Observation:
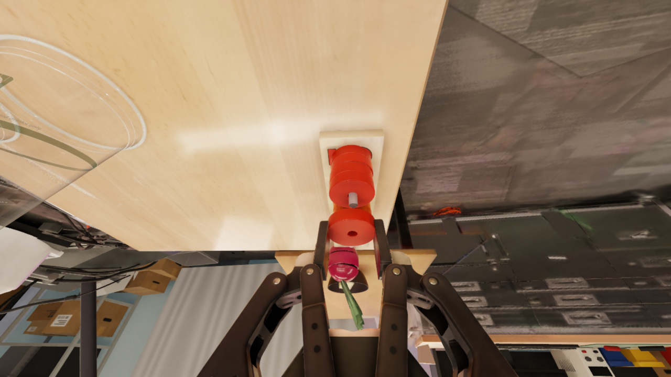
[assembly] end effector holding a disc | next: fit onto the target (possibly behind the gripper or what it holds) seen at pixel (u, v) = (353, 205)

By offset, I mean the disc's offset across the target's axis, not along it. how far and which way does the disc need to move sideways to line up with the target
2.1 mm right
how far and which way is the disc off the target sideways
2.1 mm left
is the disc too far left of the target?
yes
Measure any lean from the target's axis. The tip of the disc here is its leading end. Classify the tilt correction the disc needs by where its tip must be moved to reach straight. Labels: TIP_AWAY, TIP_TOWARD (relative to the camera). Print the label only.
TIP_TOWARD
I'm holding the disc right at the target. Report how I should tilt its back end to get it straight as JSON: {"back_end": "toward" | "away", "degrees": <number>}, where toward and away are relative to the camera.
{"back_end": "away", "degrees": 4}
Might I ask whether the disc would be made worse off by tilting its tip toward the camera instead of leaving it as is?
No
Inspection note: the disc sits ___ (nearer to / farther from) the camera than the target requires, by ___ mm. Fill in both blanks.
Farther from, 9.8 mm
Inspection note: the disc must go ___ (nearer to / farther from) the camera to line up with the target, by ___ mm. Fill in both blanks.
Nearer to, 9.8 mm
